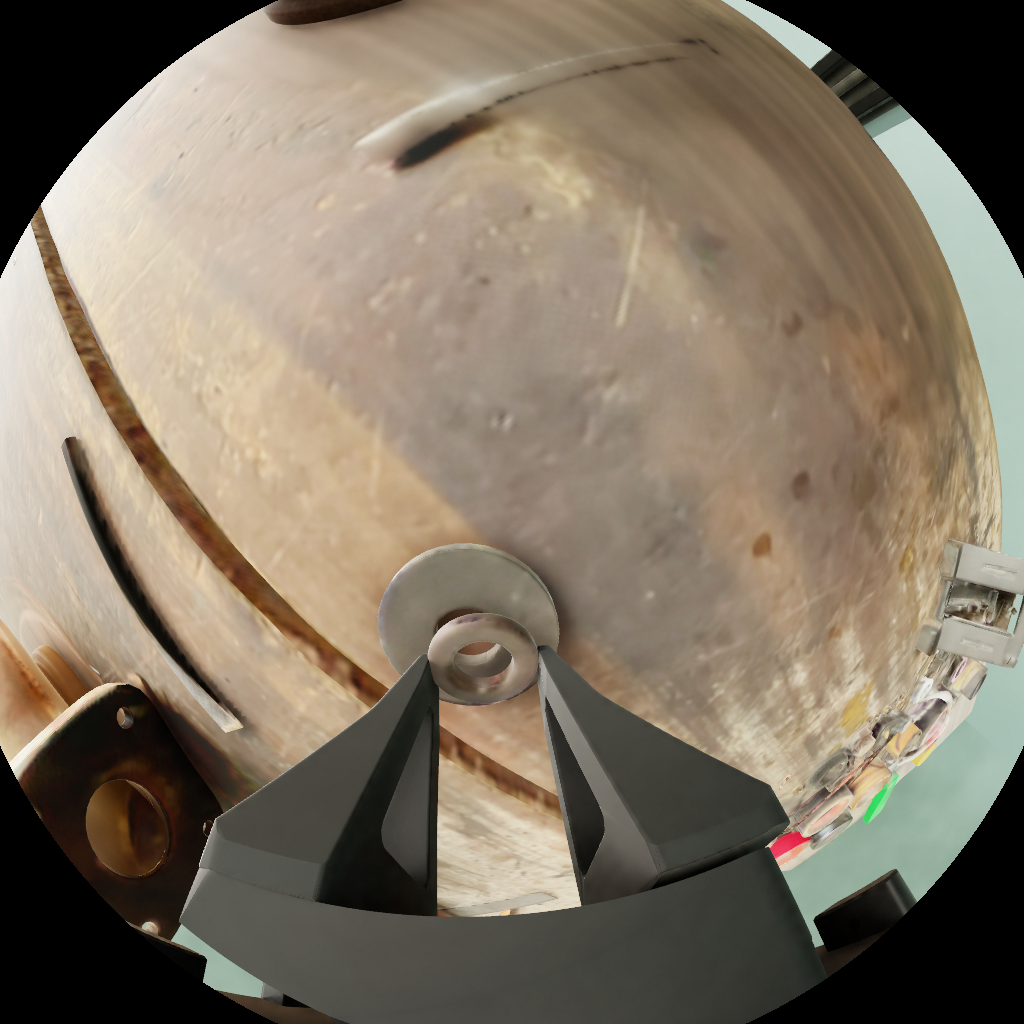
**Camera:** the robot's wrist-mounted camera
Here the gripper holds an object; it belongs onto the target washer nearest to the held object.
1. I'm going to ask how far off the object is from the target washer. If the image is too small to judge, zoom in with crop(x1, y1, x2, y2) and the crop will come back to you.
crop(300, 360, 720, 780)
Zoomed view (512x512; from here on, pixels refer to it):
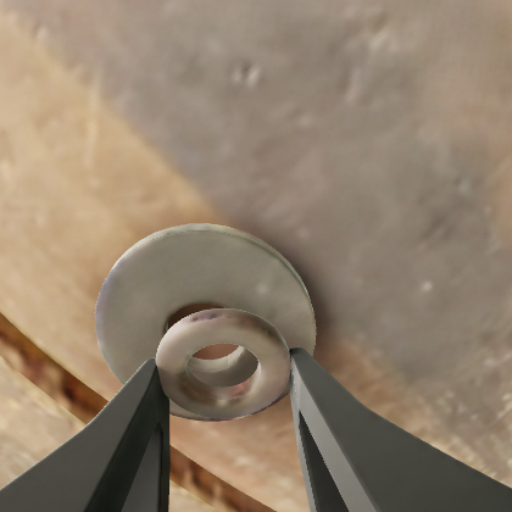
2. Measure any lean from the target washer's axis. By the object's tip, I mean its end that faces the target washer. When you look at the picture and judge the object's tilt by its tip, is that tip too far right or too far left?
The tip is too far left.
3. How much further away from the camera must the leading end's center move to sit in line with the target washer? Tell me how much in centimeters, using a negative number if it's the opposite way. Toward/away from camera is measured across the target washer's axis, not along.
0.0
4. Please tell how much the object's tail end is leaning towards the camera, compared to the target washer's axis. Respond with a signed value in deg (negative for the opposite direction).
-6
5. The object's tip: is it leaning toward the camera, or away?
toward
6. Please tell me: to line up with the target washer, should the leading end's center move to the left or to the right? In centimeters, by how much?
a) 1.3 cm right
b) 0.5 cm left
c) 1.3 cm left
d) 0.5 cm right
b
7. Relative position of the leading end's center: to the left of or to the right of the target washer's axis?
Right
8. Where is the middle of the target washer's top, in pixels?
(204, 339)
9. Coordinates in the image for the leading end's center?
(223, 361)
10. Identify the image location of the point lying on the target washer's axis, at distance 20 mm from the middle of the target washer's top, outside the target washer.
(197, 392)
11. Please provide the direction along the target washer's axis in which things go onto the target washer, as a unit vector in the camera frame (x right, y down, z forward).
[-0.03, -0.26, 0.97]
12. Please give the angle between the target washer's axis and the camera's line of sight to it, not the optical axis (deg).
34°
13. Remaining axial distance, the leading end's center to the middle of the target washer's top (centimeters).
0.8 cm
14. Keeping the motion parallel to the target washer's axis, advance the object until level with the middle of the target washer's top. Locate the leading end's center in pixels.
(224, 342)
